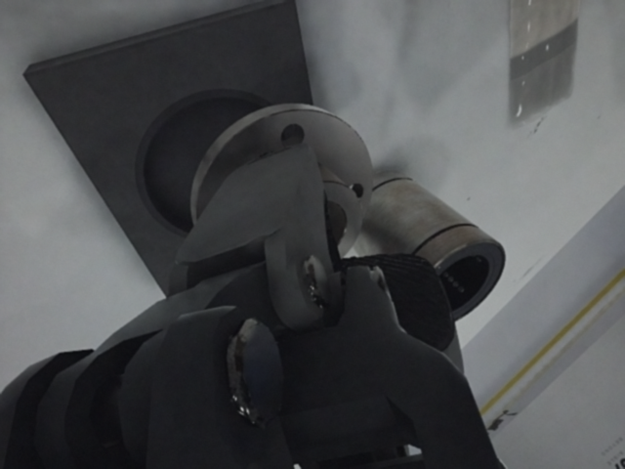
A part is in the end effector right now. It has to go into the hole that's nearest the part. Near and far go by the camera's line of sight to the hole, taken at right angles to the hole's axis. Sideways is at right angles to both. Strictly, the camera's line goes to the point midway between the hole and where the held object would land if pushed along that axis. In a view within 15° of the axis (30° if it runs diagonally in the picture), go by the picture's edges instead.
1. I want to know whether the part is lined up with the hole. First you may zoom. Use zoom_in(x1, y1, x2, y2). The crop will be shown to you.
zoom_in(30, 0, 410, 380)
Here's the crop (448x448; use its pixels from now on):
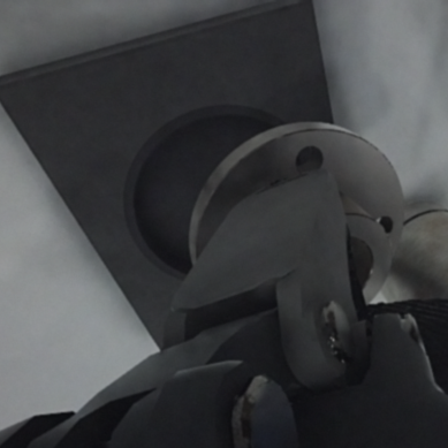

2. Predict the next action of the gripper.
Swing the part's back end 3° left, pivoting on its leading end. Shift the part 13.6 mm left and 7.6 mm farther from the camera. Then push it straight in.

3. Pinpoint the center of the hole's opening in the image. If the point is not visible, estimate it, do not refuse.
(230, 205)

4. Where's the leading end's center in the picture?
(300, 232)

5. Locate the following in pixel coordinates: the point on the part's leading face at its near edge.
(248, 139)

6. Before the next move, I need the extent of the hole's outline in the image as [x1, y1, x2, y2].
[133, 114, 313, 280]

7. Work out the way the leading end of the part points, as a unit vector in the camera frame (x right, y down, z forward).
[-0.43, -0.52, 0.74]

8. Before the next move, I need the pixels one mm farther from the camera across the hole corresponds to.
2.6

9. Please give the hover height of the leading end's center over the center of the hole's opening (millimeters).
46.1 mm

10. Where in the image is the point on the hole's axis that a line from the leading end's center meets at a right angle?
(268, 278)

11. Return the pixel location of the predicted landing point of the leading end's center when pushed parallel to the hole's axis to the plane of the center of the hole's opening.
(253, 168)
